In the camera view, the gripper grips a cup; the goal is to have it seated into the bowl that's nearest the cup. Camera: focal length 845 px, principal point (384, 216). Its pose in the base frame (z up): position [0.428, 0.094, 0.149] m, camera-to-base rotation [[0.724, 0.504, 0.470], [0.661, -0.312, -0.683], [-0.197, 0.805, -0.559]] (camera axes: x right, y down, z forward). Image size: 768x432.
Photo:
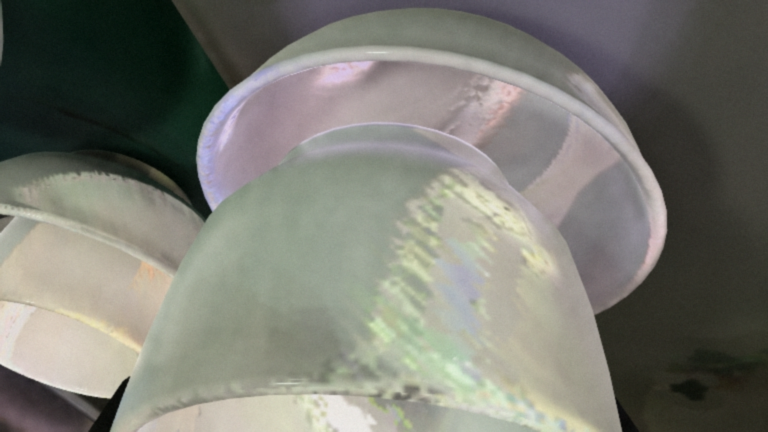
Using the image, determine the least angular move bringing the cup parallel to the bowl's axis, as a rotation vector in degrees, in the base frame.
[5, -5, 0]

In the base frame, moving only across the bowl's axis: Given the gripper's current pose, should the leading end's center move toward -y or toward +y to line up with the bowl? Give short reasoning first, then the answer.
Move to the right ≈ 6.2 mm, along [0.81, 0.59, 0.00]
Move further from the camera ≈ 13.8 mm, along [0.59, -0.81, 0.00]
y: 6.2 × 0.59 + 13.8 × -0.81 = -7.5 mm
So: -y

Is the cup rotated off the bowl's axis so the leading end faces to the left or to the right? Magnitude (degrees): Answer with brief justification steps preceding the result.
Leading end at (391, 201)
30 mm back along its center line: (377, 360)
If it were straight, that would be at (353, 357)
The difference has a component of 24.3 px to the right
At about 6.56 px/mm, that's 24.3 / 6.56 = 3.7 mm
Its tail end leans asin(3.7 / 30) = 7° that way, so its leading end points to the left
So: 7° left

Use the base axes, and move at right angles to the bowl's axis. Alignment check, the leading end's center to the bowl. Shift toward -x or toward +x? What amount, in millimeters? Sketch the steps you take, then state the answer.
Move to the right ≈ 6.2 mm, along [0.81, 0.59, 0.00]
Move further from the camera ≈ 13.8 mm, along [0.59, -0.81, 0.00]
x: 6.2 × 0.81 + 13.8 × 0.59 = 13.2 mm
So: 13.2 mm +x

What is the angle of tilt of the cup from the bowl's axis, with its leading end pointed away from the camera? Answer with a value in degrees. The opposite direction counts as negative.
1

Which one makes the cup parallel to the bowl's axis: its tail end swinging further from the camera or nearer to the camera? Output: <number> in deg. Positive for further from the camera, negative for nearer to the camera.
1

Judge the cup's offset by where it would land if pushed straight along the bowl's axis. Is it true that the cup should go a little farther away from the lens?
Yes

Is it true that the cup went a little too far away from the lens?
No

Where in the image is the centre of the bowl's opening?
(421, 224)

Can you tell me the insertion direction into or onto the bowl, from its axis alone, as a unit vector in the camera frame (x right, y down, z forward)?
[0.20, -0.81, 0.56]

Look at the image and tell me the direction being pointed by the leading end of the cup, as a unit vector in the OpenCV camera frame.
[0.07, -0.82, 0.57]

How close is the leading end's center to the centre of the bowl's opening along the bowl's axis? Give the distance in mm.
6.1 mm

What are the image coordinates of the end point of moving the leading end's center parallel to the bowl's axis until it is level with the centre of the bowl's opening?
(397, 173)
